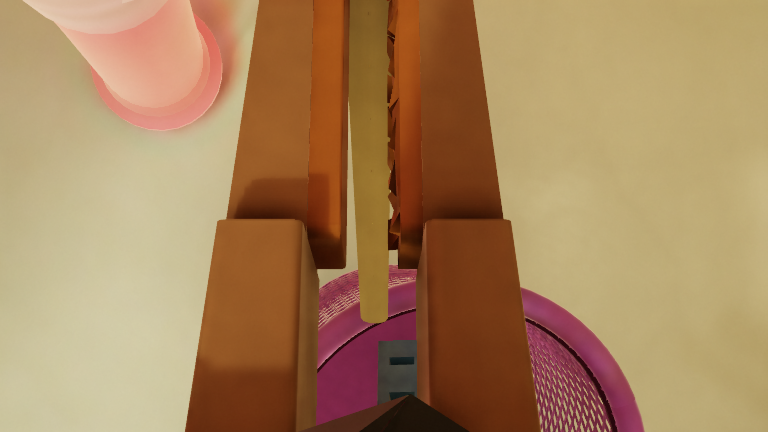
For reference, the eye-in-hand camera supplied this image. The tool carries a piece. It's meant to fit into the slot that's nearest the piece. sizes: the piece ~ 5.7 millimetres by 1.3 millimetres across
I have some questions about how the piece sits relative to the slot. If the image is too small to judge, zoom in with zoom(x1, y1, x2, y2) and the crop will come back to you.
zoom(280, 212, 500, 432)
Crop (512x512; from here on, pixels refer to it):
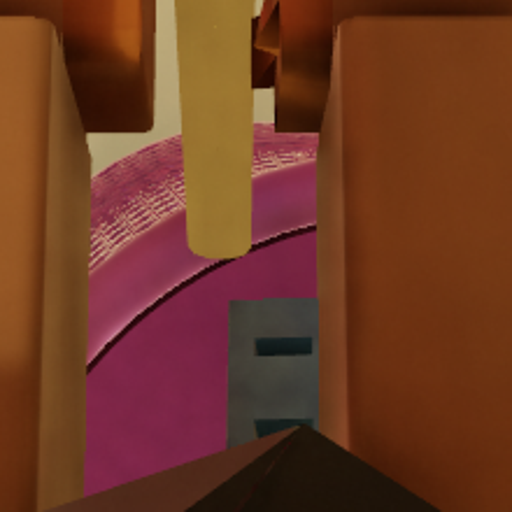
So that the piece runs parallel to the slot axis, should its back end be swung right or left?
Left
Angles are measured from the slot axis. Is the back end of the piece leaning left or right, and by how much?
Right, 4.7°
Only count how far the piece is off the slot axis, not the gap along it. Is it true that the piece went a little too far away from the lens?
Yes
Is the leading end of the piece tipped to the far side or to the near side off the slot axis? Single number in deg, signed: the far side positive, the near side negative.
+4.1
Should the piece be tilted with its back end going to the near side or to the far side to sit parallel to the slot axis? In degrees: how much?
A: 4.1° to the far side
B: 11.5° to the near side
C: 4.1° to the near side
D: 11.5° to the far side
A
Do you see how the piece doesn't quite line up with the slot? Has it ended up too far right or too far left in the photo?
It's ended up too far left.
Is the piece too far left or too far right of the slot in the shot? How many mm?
Left, 3 mm
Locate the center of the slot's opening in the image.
(283, 428)
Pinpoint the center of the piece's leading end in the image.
(219, 252)
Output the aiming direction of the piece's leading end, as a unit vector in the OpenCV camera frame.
[0.00, 0.52, 0.86]
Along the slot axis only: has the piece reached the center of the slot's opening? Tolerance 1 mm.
No
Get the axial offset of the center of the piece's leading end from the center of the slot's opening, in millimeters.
42 mm
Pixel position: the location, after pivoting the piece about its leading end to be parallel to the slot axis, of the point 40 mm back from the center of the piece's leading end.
(165, 8)
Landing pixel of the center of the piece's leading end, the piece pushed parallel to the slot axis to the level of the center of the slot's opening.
(258, 425)
